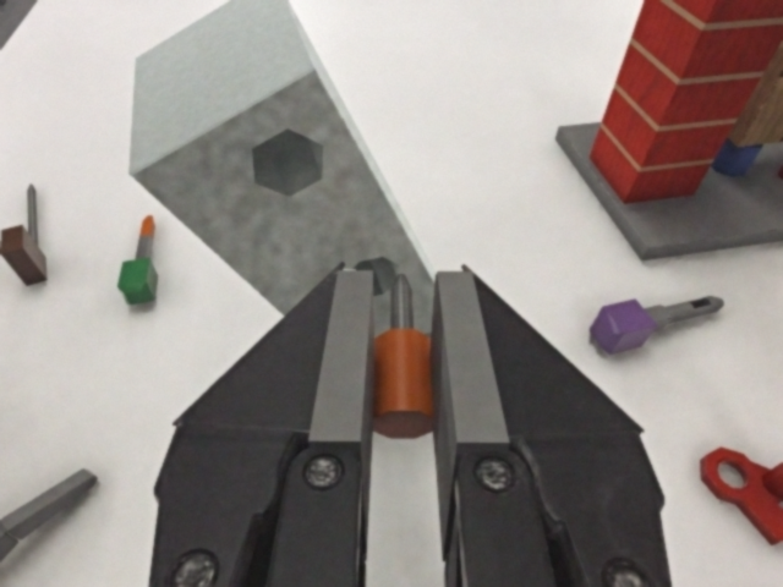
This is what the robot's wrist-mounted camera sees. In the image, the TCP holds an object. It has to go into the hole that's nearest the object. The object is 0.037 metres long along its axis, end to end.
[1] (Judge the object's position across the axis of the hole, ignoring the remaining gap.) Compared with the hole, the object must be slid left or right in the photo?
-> Left
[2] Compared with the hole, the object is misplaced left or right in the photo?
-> Right
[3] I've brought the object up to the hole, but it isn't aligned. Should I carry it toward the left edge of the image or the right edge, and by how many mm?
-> The left edge, 6.6 mm
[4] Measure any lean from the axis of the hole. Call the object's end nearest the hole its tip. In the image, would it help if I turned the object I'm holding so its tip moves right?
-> No
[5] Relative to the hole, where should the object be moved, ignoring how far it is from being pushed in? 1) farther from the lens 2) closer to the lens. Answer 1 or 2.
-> 1
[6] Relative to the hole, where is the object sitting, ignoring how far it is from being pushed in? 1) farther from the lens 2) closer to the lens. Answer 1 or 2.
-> 2
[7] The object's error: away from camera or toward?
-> Toward the camera.
